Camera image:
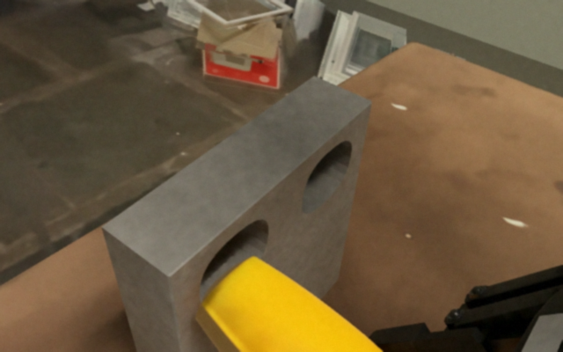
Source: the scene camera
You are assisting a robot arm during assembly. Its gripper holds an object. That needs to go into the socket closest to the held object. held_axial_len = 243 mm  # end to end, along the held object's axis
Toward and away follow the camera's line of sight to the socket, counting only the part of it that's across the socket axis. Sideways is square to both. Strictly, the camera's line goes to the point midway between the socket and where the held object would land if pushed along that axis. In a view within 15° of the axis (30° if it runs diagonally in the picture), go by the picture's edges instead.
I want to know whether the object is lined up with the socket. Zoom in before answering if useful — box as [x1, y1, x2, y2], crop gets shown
[110, 102, 360, 352]
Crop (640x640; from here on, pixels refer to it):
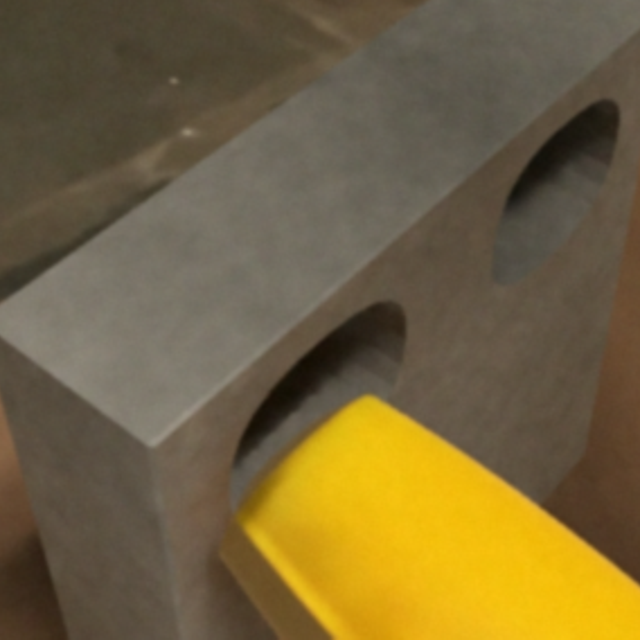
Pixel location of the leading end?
(280, 459)
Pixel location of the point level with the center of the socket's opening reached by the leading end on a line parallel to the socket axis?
(263, 447)
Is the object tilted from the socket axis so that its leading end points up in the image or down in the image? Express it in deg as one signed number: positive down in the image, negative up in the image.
-7.4
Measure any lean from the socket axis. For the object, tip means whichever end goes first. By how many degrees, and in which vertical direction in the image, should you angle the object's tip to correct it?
7.4° down
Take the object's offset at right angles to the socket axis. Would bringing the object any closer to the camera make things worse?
Yes
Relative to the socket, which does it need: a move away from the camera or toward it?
away
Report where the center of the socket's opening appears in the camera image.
(323, 412)
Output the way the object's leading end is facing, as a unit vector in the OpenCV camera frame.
[-0.75, -0.61, 0.28]
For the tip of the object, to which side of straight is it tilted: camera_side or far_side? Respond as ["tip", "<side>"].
["tip", "camera_side"]
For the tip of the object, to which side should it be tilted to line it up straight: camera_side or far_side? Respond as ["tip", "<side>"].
["tip", "far_side"]
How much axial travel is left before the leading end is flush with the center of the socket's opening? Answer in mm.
2.6 mm
